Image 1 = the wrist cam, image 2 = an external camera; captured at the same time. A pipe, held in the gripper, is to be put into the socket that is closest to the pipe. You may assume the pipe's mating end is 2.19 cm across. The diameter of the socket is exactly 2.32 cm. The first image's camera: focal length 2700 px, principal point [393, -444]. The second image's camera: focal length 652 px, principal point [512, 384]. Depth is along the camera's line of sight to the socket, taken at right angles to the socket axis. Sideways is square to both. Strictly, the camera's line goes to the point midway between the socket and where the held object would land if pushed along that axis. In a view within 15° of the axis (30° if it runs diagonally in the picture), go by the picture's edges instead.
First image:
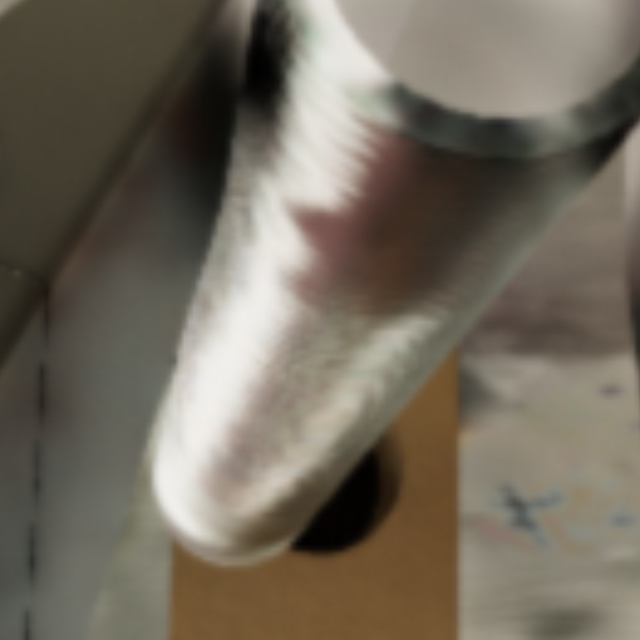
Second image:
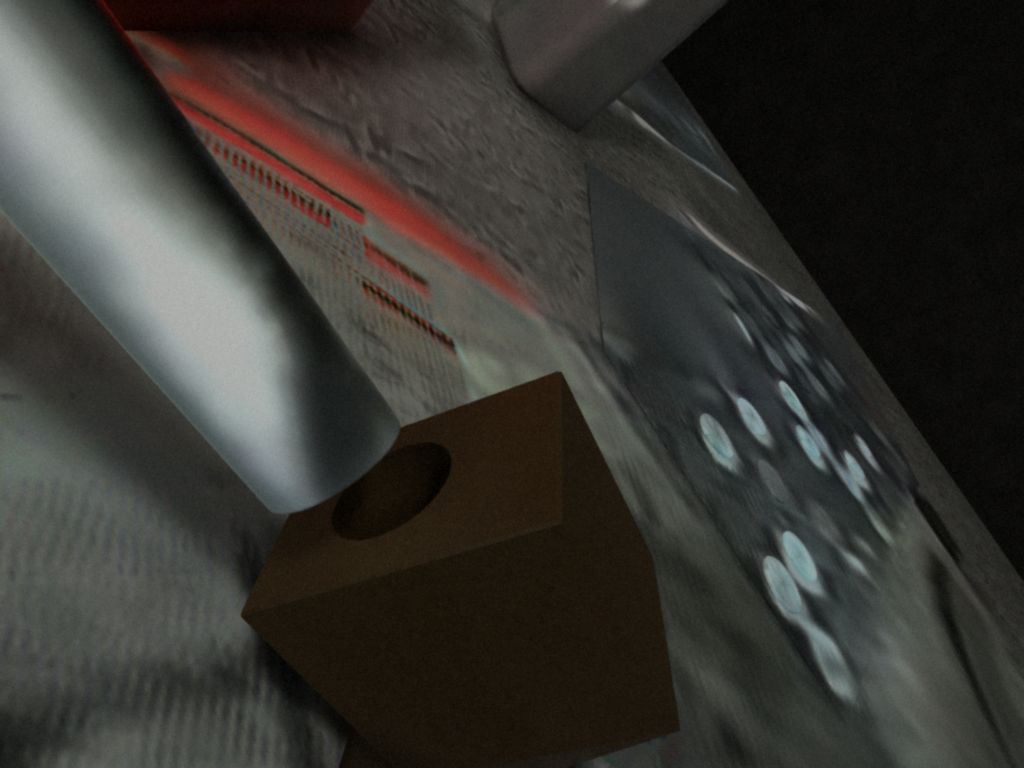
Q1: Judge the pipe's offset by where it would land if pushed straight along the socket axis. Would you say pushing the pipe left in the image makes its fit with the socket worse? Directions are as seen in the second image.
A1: Yes

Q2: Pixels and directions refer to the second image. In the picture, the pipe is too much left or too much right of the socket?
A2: Too much left

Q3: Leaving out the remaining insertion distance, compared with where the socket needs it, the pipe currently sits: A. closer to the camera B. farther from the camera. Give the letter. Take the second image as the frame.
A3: A

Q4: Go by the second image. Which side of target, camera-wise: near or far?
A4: Near.

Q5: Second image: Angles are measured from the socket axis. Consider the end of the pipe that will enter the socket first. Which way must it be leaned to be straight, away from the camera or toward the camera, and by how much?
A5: Away from the camera, 2.2°
